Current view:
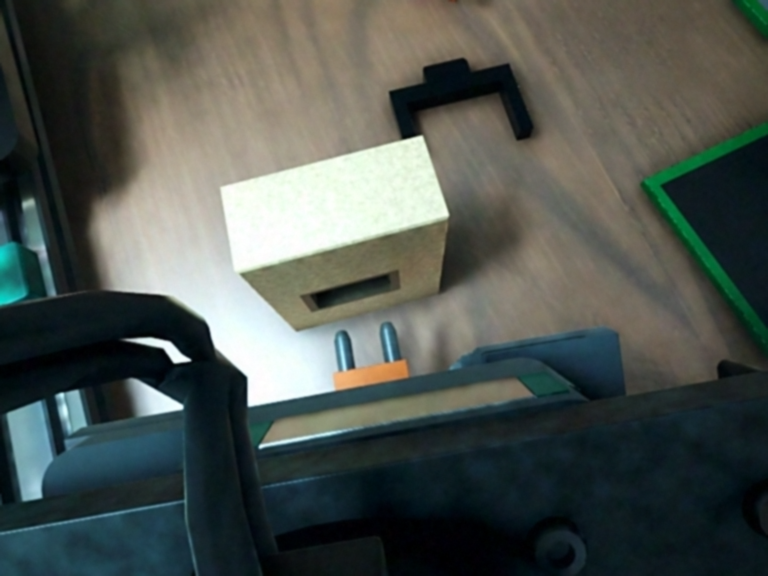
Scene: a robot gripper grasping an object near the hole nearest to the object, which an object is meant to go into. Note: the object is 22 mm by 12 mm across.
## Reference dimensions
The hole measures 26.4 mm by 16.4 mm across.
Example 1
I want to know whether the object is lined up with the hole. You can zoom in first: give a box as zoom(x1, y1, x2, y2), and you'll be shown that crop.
zoom(240, 230, 450, 440)
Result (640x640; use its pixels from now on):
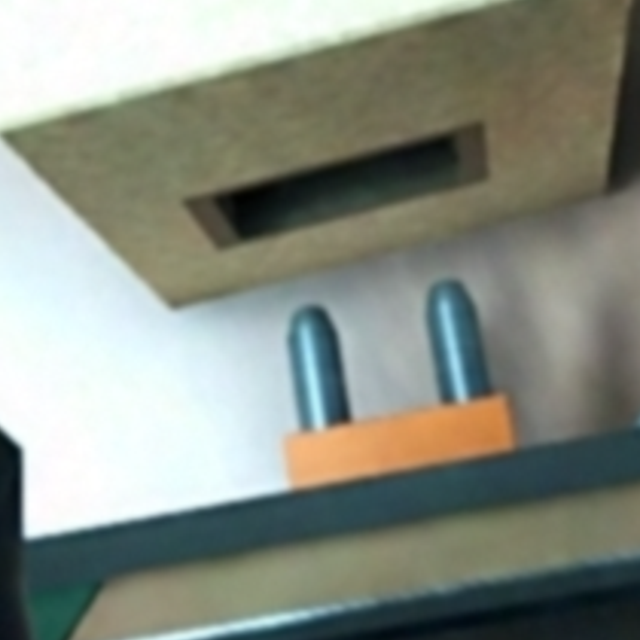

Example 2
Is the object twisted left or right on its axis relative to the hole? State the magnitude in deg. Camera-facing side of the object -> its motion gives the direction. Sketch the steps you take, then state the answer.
Across its leading end, its midline runs from x=287, y=314 to x=466, y=280
Matched to the hole, that would run from x=287, y=314 to x=466, y=279
So it's rolled about 1° right
=> 1° right

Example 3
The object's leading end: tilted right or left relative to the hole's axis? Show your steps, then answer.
Leading end at x=376, y=297
10 mm back along its center line: x=392, y=390
If it were straight, that would be at x=400, y=390
The difference has a component of 7.1 px left
At about 9.91 px/mm, that's 7.1 / 9.91 = 0.7 mm
Its rear end leans asin(0.7 / 10) = 4° that way, so its leading end points right
=> Right

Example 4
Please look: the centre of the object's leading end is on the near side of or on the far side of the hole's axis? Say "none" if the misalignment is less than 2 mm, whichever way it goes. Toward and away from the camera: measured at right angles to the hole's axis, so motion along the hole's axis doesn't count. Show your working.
Leading end at x=376, y=297, hole at x=344, y=189
Gap along the axis ≈ 14.1 mm
Pushed straight in, it lands at x=345, y=171
Its miss has a component of 16.6 px to the near side
Scale that way ≈ 3.04 px/mm
Offset = 16.6 / 3.04 = 5.5 mm
=> Near side

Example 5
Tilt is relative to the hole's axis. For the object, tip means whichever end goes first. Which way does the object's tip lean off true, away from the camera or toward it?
Away

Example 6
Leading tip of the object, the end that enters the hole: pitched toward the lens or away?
Away

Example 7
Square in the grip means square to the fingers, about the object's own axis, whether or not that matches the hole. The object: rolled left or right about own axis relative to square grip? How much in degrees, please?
0°

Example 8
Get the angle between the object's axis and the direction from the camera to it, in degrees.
71
